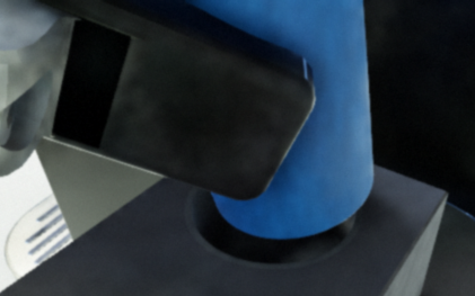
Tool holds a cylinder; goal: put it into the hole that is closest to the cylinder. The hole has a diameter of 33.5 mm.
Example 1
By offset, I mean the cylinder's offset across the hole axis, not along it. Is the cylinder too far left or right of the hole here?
right
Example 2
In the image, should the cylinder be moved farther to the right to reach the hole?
No
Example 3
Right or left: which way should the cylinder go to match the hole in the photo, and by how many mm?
Left, 3.8 mm
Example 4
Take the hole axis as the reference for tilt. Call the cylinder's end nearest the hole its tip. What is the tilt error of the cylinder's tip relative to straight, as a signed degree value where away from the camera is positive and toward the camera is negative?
+3°
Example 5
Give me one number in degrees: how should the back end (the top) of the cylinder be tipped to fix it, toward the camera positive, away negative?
-3°
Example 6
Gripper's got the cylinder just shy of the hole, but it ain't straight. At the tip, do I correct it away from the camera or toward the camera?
Toward
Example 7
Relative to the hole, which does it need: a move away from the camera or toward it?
away
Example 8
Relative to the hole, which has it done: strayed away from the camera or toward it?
toward
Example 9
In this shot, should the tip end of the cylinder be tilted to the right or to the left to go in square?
It should be tilted to the left.
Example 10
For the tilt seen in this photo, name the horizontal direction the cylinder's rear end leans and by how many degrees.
Left, 11°
